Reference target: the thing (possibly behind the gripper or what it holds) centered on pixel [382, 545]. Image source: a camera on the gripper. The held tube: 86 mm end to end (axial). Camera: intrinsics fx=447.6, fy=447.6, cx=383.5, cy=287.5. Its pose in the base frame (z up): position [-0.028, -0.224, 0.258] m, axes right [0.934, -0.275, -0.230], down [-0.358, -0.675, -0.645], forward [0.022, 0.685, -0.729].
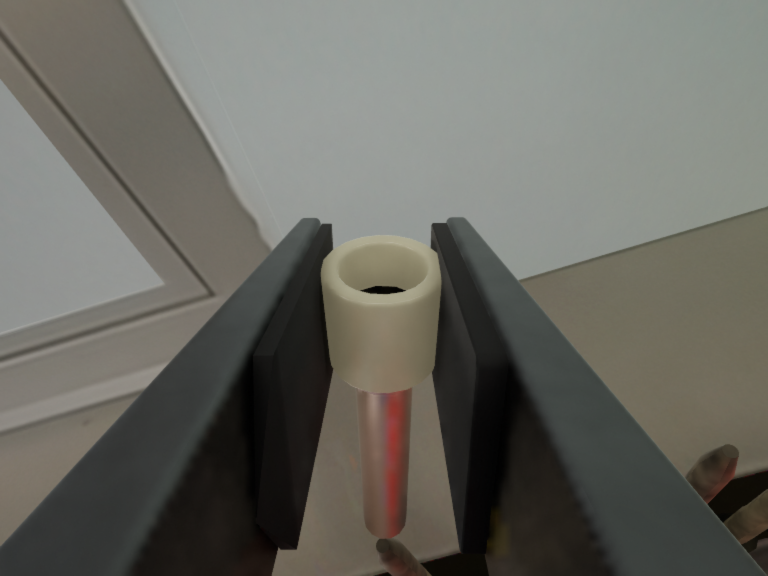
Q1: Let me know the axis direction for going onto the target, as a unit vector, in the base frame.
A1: [0.00, 0.00, -1.00]
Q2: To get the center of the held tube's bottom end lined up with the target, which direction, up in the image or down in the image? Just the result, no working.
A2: Down
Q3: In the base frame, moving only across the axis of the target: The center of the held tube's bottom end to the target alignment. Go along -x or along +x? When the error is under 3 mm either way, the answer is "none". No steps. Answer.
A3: -x
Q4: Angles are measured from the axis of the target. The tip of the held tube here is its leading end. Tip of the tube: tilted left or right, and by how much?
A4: Left by 12.7°
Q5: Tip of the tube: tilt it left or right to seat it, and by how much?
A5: Right by 12.7°
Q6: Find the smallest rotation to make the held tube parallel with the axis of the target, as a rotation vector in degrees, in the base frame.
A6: [8, -16, 0]
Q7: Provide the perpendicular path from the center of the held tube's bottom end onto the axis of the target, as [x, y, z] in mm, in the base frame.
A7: [-4.0, -4.6, 0.0]
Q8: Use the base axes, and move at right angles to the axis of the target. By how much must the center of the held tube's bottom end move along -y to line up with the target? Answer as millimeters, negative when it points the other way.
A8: 4.6
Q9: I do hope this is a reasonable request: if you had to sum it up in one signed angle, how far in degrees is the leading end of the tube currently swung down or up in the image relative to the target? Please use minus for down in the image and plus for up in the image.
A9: -11.9°
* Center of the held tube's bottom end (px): x=385, y=516
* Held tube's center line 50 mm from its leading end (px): x=384, y=403
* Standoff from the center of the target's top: 7.8 mm
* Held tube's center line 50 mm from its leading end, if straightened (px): x=329, y=450
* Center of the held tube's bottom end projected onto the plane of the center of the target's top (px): x=391, y=523
